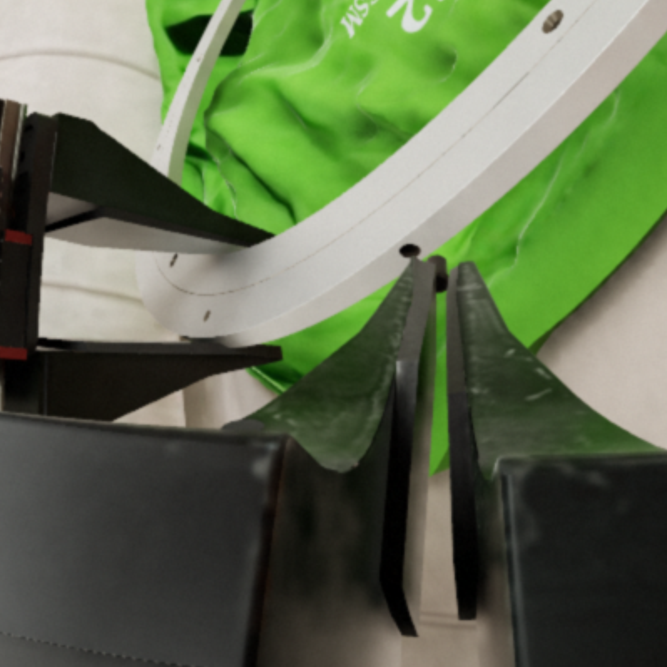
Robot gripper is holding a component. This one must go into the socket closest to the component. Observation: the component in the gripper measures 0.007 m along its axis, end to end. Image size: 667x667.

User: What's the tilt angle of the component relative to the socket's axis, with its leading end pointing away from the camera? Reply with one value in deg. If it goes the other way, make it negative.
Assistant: 14
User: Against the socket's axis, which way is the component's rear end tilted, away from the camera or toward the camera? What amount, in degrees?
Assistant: toward, 14 degrees
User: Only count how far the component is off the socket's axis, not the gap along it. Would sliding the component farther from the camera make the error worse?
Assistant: No
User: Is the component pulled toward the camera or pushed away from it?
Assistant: pulled
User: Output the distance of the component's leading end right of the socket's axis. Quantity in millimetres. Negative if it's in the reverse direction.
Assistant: 5.3
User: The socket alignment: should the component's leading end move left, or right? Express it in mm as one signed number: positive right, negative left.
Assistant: -5.3
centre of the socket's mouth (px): [410, 251]
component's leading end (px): [436, 263]
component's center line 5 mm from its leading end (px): [437, 278]
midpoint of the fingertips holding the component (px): [439, 256]
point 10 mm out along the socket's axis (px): [410, 289]
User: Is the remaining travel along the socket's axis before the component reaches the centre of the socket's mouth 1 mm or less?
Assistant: no
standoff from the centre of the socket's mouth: 5.5 mm
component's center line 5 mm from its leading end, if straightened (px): [437, 283]
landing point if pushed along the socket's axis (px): [435, 242]
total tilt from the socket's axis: 14 degrees
